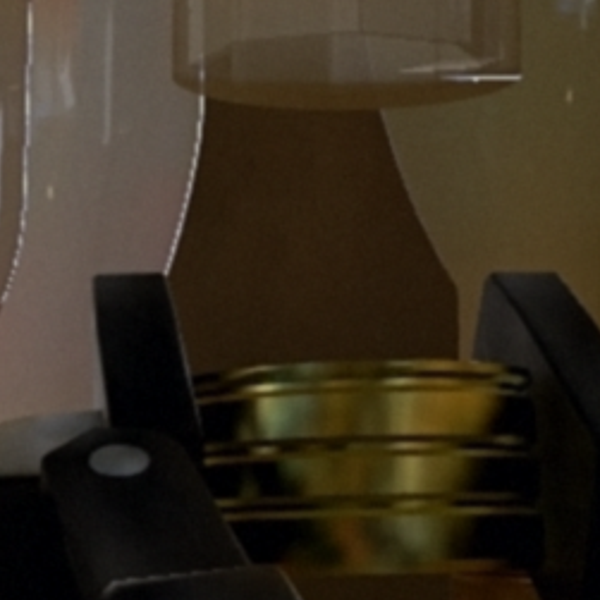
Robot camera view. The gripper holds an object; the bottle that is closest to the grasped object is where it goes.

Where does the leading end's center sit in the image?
[343, 379]
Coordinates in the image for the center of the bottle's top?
[343, 78]
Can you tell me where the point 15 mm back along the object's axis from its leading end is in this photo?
[353, 542]
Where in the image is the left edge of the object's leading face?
[163, 386]
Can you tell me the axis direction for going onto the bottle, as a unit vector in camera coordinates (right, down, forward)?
[0.03, -0.99, 0.14]
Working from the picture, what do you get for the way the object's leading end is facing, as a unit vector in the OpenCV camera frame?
[-0.02, -0.98, 0.22]
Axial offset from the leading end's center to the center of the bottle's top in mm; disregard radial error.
28 mm
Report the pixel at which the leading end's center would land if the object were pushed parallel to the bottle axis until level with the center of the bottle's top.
[344, 88]
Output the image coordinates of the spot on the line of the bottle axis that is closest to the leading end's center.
[342, 378]
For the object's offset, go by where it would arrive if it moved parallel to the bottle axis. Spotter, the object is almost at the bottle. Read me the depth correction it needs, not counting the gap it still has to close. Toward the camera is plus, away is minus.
+5 mm
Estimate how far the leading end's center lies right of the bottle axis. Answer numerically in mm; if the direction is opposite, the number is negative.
0
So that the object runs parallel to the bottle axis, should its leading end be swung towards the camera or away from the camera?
towards
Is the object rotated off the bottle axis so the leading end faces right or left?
left
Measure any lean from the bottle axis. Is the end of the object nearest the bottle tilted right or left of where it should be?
left
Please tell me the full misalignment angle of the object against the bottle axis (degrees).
5°
